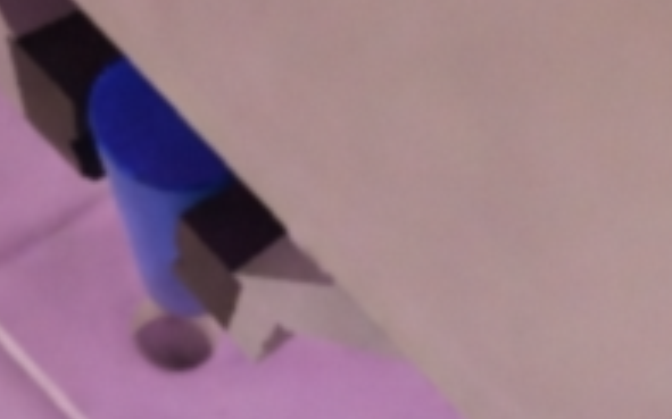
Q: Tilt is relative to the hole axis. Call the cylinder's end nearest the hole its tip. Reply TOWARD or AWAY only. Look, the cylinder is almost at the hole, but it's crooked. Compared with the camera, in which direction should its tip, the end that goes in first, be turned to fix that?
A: TOWARD
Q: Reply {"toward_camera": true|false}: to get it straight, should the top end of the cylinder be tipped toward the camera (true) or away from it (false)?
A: {"toward_camera": false}
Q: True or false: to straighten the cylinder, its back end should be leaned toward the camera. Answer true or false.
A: false
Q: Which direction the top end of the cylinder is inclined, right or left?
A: It is inclined to the left.
